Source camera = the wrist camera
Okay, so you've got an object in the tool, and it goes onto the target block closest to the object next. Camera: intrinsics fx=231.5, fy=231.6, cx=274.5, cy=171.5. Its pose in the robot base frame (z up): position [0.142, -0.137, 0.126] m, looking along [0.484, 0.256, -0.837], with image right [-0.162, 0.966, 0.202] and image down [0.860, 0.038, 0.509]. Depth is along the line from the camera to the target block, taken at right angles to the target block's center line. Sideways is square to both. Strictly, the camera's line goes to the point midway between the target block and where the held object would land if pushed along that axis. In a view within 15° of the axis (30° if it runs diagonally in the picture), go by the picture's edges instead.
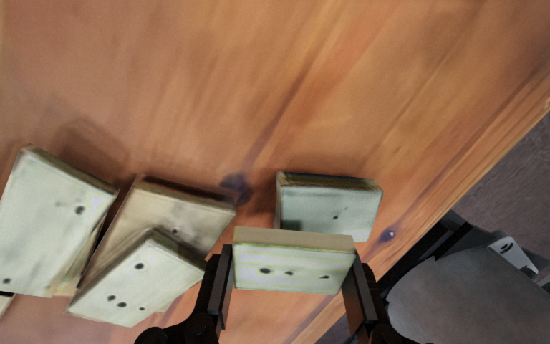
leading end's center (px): x=288, y=254
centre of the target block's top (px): x=330, y=217
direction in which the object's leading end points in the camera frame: [0.03, -0.61, 0.80]
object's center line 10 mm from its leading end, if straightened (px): x=293, y=269

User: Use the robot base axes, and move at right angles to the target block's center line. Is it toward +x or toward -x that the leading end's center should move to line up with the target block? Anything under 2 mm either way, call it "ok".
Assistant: -x

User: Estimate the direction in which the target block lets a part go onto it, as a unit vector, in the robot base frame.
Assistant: [0.00, 0.00, -1.00]

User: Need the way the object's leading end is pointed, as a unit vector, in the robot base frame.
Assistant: [-0.14, 0.21, -0.97]

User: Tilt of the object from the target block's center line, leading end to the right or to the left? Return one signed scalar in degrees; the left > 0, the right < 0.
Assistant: -14.7

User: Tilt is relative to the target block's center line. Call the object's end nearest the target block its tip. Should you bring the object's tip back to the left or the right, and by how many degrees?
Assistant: The left, 14.7°

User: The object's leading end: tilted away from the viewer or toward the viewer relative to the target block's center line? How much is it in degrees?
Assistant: toward, 0.8 deg
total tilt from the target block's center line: 14.7 deg
